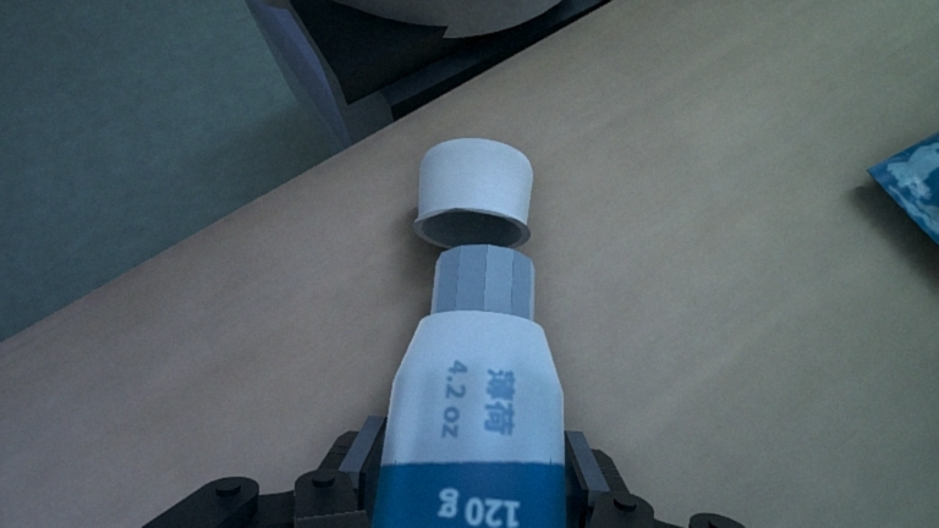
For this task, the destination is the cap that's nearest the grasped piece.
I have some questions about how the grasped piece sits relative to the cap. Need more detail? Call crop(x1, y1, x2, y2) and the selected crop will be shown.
crop(200, 98, 630, 528)
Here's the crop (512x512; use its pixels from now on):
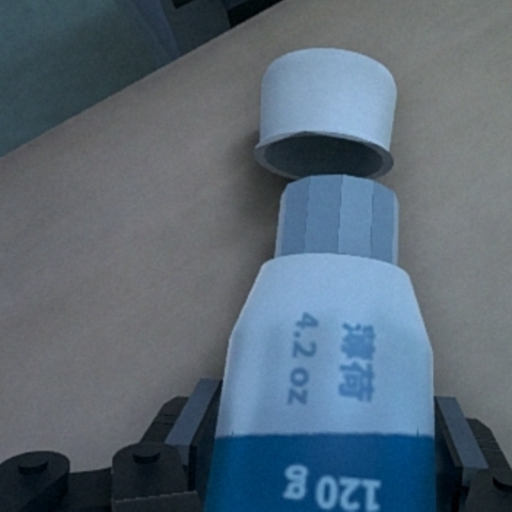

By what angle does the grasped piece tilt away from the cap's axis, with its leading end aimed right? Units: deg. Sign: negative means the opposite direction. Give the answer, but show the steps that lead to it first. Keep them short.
Leading end at (339,199)
50 mm back along its center line: (327,384)
If it were straight, that would be at (326,386)
The difference has a component of 0.6 px right
At about 4.02 px/mm, that's 0.6 / 4.02 = 0.1 mm
Its back end leans asin(0.1 / 50) = 0° that way
Answer: 0

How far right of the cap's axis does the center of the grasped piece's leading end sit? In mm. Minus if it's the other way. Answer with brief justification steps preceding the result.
Leading end at (339,199), cap at (323,160)
Gap along the axis ≈ 11.6 mm
Pushed straight in, it lands at (342,161)
Its miss has a component of 19.3 px right
Scale that way ≈ 3.52 px/mm
Offset = 19.3 / 3.52 = 5.5 mm
Answer: 5.5

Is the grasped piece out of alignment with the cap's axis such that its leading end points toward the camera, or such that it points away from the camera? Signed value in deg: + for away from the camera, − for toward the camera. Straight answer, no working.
6

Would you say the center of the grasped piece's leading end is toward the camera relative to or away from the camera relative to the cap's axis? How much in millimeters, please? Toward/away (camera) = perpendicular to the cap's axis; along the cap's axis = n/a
Toward, 0.4 mm

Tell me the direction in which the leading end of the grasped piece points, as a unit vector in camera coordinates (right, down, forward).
[0.07, -0.91, 0.42]
